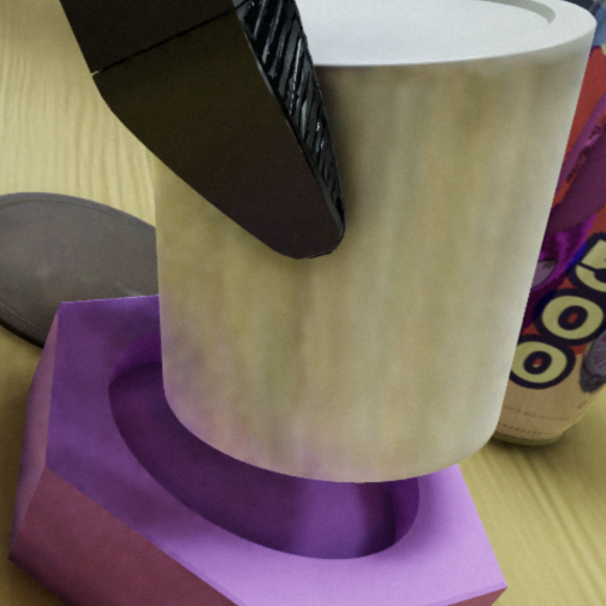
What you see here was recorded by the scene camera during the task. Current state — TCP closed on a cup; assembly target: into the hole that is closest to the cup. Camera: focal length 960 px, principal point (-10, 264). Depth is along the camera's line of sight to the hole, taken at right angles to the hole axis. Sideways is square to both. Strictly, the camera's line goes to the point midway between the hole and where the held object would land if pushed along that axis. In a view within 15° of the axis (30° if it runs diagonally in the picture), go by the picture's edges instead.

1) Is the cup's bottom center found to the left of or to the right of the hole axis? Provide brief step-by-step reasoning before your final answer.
Bottom at (323, 391), hole at (262, 428)
Gap along the axis ≈ 13.3 mm
Pushed straight in, it lands at (301, 429)
Its miss has a component of 33.8 px to the right
Scale that way ≈ 4.17 px/mm
Offset = 33.8 / 4.17 = 8.1 mm
Final answer: Right

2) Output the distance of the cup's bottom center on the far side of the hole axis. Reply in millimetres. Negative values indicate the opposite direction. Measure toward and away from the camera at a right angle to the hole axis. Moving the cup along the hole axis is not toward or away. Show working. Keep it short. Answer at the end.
Bottom at (323, 391), hole at (262, 428)
Gap along the axis ≈ 13.3 mm
Pushed straight in, it lands at (301, 429)
Its miss has a component of 18.8 px further from the camera
Scale that way ≈ 2.31 px/mm
Offset = 18.8 / 2.31 = 8.1 mm
Final answer: +8.1

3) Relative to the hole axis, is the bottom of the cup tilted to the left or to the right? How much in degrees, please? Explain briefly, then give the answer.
Bottom at (323, 391)
50 mm back along its center line: (336, 202)
If it were straight, that would be at (421, 226)
The difference has a component of 86.0 px to the left
At about 4.72 px/mm, that's 86.0 / 4.72 = 18.2 mm
Its back end leans asin(18.2 / 50) = 21° that way, so its bottom points to the right
Final answer: Right, 21°

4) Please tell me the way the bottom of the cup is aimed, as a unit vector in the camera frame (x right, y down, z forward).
[0.08, 0.91, 0.40]

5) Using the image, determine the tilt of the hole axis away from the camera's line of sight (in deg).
54°

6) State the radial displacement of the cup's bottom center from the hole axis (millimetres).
11.5 mm
